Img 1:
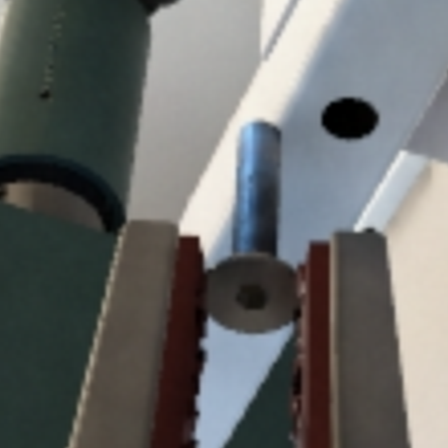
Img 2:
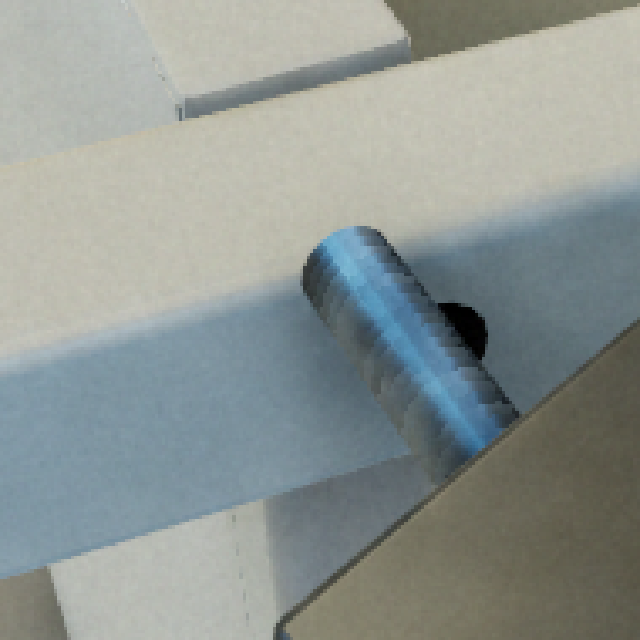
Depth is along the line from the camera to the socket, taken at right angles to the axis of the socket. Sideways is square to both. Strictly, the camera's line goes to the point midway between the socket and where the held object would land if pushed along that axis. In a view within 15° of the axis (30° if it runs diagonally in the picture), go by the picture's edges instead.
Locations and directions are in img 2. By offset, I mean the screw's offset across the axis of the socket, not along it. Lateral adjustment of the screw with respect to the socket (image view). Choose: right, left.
Right
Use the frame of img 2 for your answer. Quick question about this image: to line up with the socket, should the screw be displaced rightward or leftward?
It should be displaced rightward.
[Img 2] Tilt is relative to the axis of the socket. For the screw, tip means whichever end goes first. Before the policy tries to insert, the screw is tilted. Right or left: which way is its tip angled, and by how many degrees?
Left, 4 degrees
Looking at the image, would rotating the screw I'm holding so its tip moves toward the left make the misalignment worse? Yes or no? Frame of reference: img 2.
Yes
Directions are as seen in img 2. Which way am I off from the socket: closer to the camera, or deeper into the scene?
Closer to the camera.
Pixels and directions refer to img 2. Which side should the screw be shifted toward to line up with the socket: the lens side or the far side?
the far side
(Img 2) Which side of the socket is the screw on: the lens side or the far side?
the lens side
